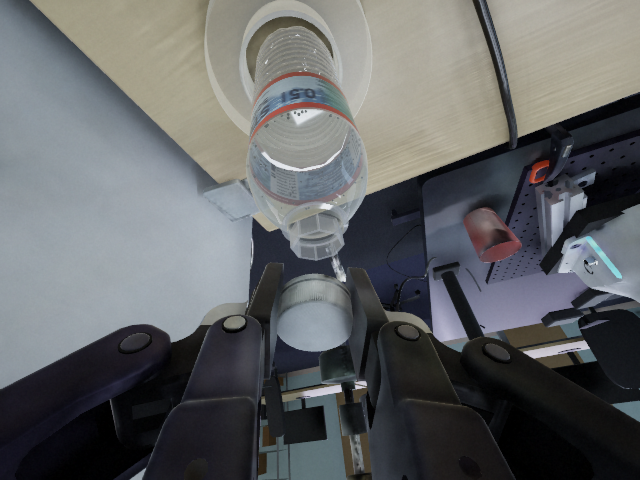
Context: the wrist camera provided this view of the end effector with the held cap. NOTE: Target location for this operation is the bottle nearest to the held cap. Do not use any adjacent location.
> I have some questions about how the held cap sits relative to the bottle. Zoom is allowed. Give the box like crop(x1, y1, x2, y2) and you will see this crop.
crop(250, 200, 410, 360)
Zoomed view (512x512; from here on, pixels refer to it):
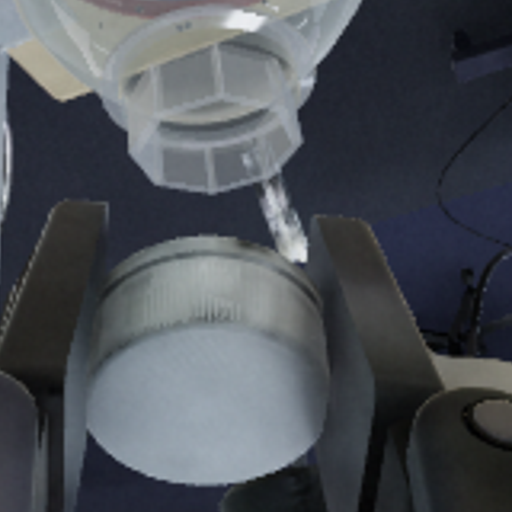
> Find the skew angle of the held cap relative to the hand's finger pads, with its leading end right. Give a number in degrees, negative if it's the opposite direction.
0
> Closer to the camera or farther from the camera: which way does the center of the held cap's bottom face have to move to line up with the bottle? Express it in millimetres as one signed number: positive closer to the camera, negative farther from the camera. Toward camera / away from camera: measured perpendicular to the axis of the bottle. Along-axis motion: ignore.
3
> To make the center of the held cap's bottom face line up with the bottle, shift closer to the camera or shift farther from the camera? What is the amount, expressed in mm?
Closer, 3 mm
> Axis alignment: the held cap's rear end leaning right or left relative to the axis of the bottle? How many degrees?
Left, 4°
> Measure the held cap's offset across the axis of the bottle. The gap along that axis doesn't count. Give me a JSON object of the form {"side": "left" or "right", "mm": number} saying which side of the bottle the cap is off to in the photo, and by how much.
{"side": "left", "mm": 4}
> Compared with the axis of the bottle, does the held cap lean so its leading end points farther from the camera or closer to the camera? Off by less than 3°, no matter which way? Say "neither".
Farther
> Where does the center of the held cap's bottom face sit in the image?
(207, 327)
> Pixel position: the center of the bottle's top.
(216, 147)
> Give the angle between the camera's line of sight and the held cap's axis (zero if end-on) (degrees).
46°
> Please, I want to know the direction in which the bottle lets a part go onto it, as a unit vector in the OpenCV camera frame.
[-0.11, -0.80, 0.59]
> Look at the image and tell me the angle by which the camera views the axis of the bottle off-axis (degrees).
55°
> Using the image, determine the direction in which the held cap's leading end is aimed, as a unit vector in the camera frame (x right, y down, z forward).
[-0.02, -0.53, 0.85]
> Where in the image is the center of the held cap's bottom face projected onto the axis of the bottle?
(238, 314)
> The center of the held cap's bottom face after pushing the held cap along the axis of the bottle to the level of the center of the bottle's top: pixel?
(190, 162)
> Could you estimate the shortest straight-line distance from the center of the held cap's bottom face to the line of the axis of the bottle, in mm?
5 mm
